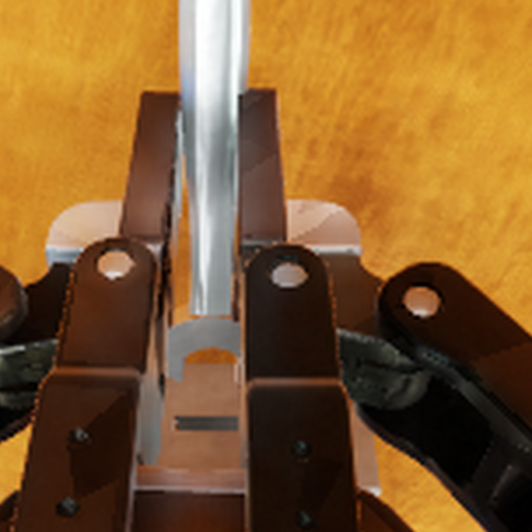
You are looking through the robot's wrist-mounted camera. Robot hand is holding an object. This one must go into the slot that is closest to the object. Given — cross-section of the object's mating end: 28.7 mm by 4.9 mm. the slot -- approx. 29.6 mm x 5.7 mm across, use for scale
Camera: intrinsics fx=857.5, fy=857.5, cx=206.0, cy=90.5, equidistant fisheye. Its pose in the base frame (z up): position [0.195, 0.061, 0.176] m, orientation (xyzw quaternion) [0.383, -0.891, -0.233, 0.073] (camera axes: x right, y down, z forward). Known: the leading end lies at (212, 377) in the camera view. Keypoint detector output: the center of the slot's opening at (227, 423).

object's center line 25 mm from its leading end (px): (212, 314)
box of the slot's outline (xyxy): [172, 415, 281, 431]
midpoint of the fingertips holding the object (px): (214, 134)
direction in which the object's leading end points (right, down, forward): [0.00, 0.81, 0.59]
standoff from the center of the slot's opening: 29.2 mm
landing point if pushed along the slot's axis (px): (214, 450)
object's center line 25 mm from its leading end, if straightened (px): (210, 303)
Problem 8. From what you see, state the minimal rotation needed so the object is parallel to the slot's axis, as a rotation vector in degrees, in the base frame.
[6, 6, 2]
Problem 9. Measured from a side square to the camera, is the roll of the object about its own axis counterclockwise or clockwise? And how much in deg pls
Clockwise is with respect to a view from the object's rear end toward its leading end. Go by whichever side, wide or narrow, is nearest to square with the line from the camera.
2° counterclockwise
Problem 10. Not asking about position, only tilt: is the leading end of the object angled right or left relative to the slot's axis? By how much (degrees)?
1° left
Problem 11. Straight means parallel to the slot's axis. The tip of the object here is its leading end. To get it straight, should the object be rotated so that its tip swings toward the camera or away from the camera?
Toward the camera
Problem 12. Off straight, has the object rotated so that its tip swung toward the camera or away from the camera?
Away from the camera
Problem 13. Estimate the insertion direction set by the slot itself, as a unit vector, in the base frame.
[-0.73, 0.68, 0.00]
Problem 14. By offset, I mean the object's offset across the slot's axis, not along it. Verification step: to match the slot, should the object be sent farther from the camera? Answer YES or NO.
YES
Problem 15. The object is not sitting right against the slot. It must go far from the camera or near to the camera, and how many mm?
Far from the camera, by 9.3 mm.
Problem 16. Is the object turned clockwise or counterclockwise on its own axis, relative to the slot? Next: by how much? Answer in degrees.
3° counterclockwise
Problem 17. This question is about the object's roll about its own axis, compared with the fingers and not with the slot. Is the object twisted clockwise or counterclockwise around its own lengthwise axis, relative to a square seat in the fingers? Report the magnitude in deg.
3° counterclockwise
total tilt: 8°
